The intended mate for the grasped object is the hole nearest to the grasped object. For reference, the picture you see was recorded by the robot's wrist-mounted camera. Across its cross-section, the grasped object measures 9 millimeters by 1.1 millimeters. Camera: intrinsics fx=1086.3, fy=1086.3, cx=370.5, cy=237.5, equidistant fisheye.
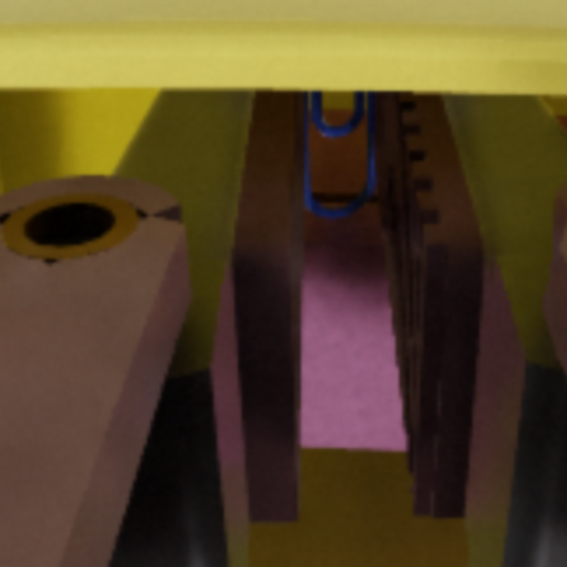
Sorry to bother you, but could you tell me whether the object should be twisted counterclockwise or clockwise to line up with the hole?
Clockwise
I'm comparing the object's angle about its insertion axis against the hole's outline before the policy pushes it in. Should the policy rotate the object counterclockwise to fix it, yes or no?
No.
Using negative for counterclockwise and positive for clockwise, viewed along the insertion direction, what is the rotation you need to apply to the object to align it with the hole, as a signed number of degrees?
+26.4°
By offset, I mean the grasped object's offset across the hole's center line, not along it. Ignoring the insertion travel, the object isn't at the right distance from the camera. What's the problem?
It's too close to the camera.
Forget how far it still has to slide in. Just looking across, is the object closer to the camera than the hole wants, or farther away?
closer
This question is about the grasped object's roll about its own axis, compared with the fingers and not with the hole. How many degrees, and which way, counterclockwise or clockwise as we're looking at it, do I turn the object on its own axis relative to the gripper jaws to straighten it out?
20.6 degrees clockwise
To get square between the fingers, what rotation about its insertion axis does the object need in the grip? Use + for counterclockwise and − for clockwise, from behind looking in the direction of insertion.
-20.6°
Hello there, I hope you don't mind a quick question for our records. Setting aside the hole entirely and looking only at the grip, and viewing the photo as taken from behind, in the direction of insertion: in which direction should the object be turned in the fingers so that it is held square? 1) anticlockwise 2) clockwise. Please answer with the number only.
2
